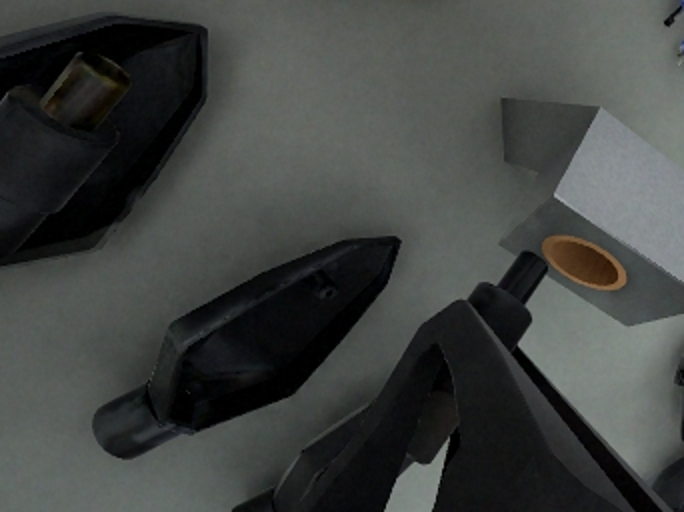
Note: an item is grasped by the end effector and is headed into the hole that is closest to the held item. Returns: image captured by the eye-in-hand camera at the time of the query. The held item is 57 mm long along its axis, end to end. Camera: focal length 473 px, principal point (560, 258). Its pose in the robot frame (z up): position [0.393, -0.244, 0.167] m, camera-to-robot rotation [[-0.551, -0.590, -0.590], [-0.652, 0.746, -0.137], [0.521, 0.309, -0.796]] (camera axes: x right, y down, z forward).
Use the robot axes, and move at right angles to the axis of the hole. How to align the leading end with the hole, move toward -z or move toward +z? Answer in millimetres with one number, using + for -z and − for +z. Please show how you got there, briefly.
Move to the right ≈ 12.6 mm, along [-0.75, -0.25, 0.61]
Move further from the camera ≈ 0.8 mm, along [-0.66, 0.29, -0.69]
z: 12.6 × 0.61 + 0.8 × -0.69 = 7.1 mm
=> -7.1

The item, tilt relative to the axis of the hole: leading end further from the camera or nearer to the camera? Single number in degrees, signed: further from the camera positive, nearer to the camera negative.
-5

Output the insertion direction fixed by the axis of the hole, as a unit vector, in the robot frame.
[0.00, -0.92, -0.39]

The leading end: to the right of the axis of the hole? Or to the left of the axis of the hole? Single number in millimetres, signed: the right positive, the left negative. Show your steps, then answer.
Leading end at (535, 259), hole at (583, 264)
Gap along the axis ≈ 5.6 mm
Pushed straight in, it lands at (543, 243)
Its miss has a component of 44.7 px to the left
Scale that way ≈ 3.56 px/mm
Offset = 44.7 / 3.56 = 12.6 mm
=> -12.6

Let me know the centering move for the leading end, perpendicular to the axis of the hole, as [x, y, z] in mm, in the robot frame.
[-10.0, -3.0, 7.1]

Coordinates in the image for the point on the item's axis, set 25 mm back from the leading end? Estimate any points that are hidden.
(482, 335)

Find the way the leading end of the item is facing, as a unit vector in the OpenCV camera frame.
[0.53, -0.78, 0.35]

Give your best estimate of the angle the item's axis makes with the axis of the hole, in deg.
9
